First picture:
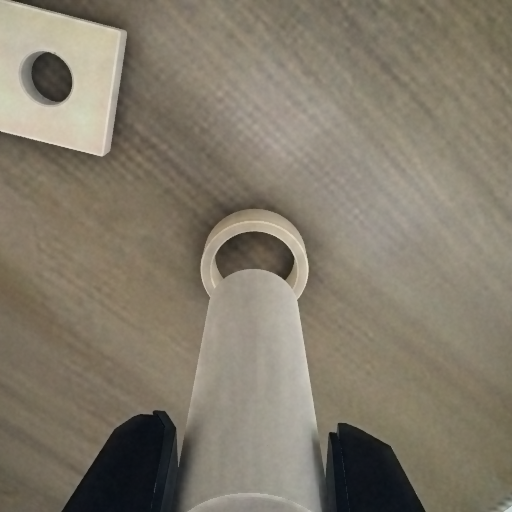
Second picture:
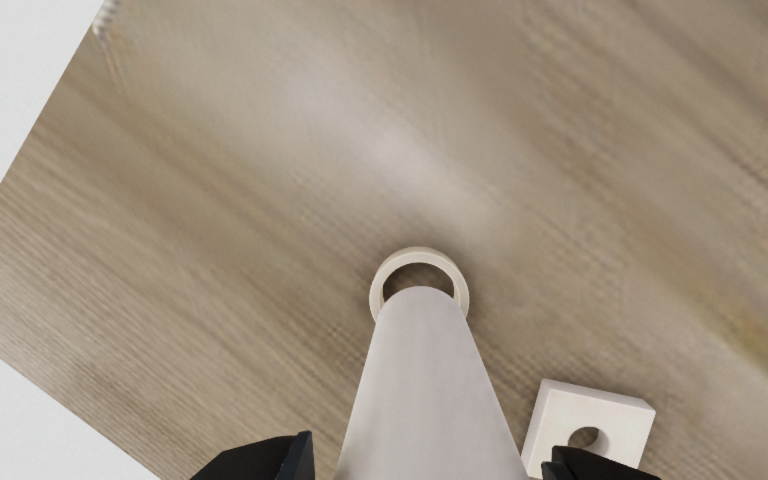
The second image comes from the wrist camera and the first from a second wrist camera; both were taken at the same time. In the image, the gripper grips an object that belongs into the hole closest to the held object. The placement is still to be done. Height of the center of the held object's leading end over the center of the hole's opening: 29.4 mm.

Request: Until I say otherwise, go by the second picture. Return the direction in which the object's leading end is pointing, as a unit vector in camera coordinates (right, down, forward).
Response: [0.08, -0.14, 0.99]
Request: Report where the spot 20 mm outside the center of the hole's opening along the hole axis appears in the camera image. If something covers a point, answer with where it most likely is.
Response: (420, 319)
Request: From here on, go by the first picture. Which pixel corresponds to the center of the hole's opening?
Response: (254, 272)
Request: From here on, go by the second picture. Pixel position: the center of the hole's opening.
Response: (418, 301)
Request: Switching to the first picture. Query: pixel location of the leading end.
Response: (253, 309)
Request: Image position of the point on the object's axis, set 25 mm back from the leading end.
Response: (252, 351)
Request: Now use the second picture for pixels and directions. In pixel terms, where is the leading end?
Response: (420, 329)
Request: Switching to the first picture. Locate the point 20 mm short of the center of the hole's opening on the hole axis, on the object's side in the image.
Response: (253, 296)
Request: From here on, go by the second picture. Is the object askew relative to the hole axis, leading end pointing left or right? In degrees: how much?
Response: 0 degrees
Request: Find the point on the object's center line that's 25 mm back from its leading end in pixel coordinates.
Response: (423, 367)
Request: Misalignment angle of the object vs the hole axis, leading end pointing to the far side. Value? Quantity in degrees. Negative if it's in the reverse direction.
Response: 0
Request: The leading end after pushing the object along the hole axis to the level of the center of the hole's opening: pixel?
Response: (418, 301)
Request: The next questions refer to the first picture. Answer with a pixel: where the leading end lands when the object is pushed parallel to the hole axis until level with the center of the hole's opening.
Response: (254, 272)
